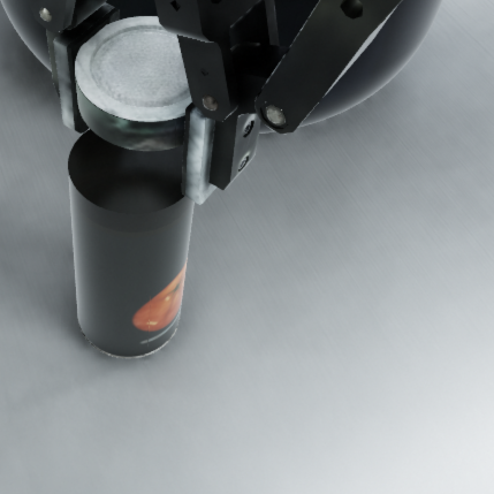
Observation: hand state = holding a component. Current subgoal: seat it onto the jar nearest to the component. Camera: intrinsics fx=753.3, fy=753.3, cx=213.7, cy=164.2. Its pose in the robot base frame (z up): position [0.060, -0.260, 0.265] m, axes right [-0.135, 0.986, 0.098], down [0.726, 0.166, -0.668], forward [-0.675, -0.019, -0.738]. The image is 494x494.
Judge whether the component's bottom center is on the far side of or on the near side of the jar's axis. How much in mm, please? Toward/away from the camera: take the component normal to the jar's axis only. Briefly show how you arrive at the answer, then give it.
Bottom at [149, 96], jar at [133, 162]
Gap along the axis ≈ 25.8 mm
Pushed straight on, it lands at [146, 157]
Its miss has a component of 5.7 px to the far side
Scale that way ≈ 2.38 px/mm
Offset = 5.7 / 2.38 = 2.4 mm
So: 2.4 mm to the far side
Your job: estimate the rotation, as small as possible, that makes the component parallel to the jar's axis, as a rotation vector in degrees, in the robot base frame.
[-1, -4, 0]
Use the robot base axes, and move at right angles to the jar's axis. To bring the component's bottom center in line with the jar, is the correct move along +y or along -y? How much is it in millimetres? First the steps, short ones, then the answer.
Move right ≈ -3.7 mm, along [-0.17, 0.98, 0.00]
Move to the far side ≈ -2.4 mm, along [-0.98, -0.17, 0.00]
y: -3.7 × 0.98 + -2.4 × -0.17 = -3.2 mm
So: 3.2 mm -y
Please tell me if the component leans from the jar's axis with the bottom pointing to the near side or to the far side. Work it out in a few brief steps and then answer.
If it were straight, the component would be seen about 47° from end-on
It's seen about 44° from end-on
Its back end leans 47 - 44 = 3° to the near side, so its bottom points to the far side
So: far side
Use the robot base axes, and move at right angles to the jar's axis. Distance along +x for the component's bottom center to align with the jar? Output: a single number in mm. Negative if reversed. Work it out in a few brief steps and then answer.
Move right ≈ -3.7 mm, along [-0.17, 0.98, 0.00]
Move to the far side ≈ -2.4 mm, along [-0.98, -0.17, 0.00]
x: -3.7 × -0.17 + -2.4 × -0.98 = 3.0 mm
So: +3.0
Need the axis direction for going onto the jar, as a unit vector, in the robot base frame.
[0.00, 0.00, -1.00]
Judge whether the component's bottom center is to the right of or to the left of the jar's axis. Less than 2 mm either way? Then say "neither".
right
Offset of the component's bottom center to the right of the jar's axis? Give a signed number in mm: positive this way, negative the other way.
+3.7
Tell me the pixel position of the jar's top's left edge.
[67, 160]
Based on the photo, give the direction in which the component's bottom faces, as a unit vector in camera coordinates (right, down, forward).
[-0.06, 0.62, 0.78]
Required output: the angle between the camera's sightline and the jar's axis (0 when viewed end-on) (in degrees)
42
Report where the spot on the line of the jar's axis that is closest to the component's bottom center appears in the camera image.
[135, 102]
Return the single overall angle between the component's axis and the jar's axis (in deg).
4
